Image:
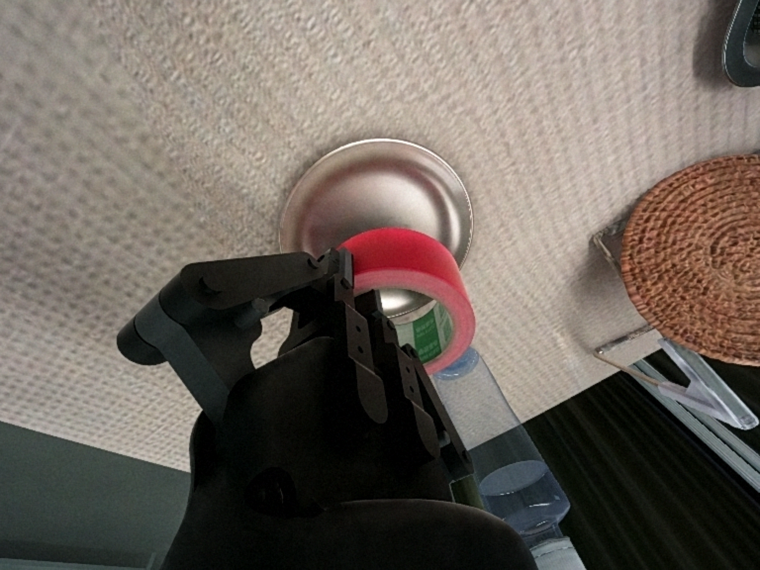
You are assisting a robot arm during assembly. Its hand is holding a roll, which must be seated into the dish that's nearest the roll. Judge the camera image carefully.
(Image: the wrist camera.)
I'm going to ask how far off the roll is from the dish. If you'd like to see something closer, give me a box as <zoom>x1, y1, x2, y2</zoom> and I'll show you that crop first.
<zoom>230, 0, 610, 380</zoom>
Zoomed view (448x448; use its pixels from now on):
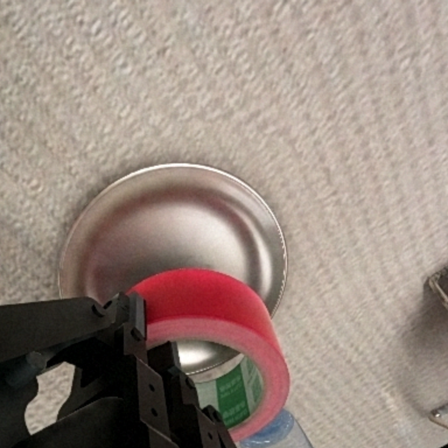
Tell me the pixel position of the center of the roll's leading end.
(190, 342)
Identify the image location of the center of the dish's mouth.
(178, 290)
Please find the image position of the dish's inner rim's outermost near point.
(138, 176)
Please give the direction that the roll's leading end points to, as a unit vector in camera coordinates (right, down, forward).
[0.01, -0.63, 0.78]
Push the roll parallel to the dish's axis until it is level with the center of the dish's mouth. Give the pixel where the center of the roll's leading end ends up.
(186, 330)
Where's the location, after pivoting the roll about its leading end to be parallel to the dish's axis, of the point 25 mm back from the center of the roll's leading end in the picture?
(198, 367)
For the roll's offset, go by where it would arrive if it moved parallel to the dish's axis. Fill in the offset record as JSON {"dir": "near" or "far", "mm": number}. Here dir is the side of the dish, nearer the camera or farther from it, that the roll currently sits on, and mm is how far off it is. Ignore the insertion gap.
{"dir": "far", "mm": 29.4}
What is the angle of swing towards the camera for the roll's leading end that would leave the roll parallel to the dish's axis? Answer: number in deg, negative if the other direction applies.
-2
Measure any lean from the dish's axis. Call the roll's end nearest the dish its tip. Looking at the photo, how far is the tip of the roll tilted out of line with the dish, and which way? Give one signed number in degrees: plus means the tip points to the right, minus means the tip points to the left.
11°
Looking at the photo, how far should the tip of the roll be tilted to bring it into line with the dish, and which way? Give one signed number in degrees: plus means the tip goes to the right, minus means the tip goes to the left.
-11°
